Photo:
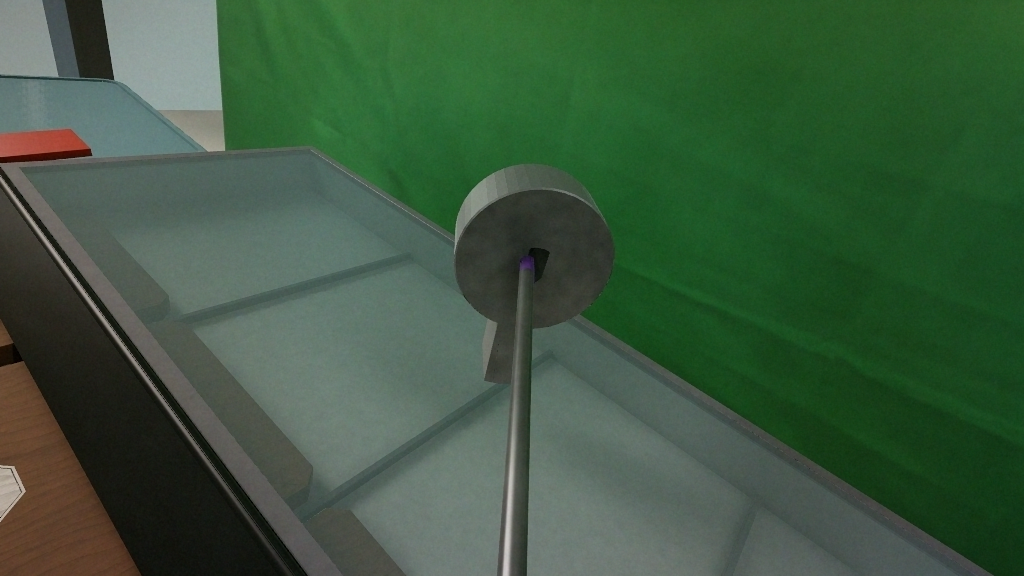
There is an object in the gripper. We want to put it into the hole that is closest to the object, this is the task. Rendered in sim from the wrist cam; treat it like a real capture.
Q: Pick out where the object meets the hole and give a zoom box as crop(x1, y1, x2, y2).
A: crop(470, 230, 580, 340)
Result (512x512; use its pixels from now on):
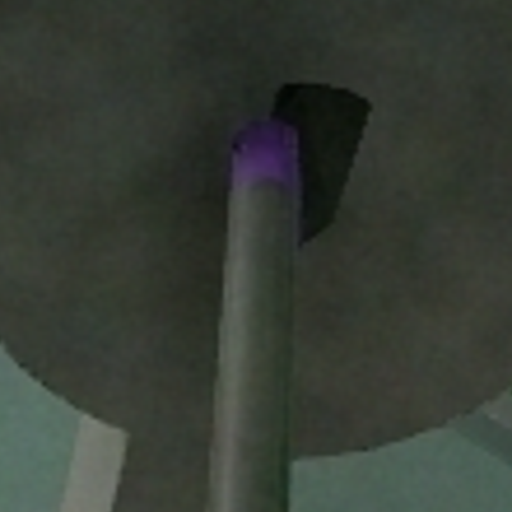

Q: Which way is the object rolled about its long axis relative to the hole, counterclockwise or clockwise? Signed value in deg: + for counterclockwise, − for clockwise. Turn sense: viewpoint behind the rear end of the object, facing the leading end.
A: 20.1

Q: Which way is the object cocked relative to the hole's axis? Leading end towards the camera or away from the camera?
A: away

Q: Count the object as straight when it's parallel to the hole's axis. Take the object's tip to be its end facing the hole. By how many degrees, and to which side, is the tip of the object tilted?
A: 7.0° to the right

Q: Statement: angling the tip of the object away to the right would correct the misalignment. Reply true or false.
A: false

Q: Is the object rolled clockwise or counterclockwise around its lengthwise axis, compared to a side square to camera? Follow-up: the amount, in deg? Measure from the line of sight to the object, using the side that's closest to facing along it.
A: counterclockwise, 6.8 deg
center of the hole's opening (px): (303, 163)
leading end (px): (270, 179)
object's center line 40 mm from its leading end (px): (257, 469)
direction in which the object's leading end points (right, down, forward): [0.05, -0.52, 0.85]
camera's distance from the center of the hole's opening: 18.8 cm
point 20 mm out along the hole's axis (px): (335, 294)
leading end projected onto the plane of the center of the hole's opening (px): (267, 166)
